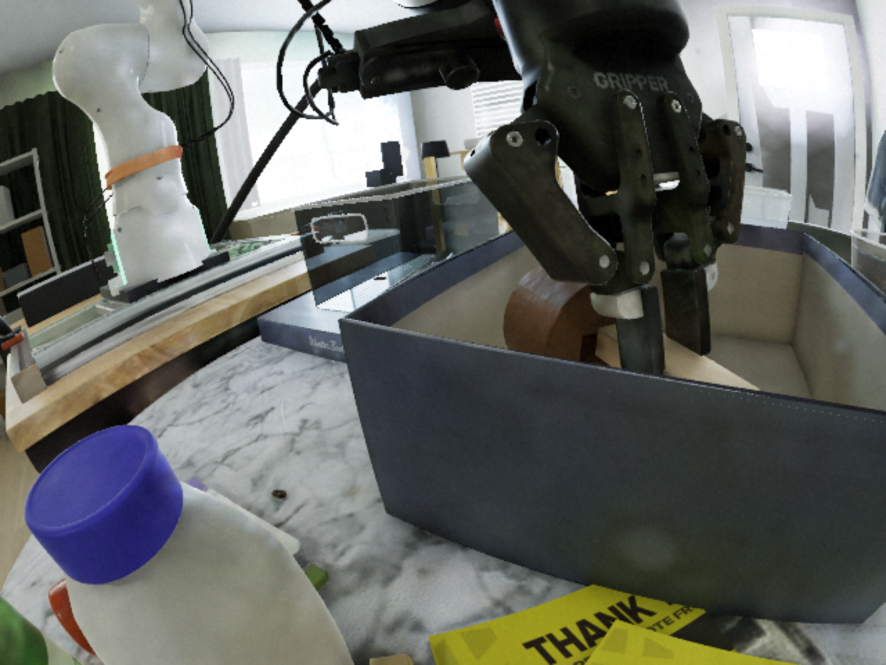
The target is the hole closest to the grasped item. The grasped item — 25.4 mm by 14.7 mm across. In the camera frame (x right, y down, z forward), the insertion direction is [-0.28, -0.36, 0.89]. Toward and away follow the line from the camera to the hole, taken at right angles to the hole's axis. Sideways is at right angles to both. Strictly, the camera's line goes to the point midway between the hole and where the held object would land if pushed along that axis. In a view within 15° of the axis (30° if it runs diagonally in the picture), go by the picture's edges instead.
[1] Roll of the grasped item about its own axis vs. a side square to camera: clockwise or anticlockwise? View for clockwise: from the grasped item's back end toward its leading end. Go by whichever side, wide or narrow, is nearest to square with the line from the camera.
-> Anticlockwise
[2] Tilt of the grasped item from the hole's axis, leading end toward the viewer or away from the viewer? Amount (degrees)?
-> 1° toward
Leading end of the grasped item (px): [616, 336]
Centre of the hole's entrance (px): [602, 346]
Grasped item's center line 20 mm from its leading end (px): [643, 353]
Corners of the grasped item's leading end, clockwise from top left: [597, 327], [636, 317], [633, 344], [594, 355]
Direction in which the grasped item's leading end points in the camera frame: [-0.30, -0.37, 0.88]
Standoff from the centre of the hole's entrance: 3.4 mm
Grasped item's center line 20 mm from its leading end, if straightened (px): [642, 352]
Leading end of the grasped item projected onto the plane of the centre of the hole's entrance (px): [612, 333]
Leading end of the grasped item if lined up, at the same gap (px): [606, 349]
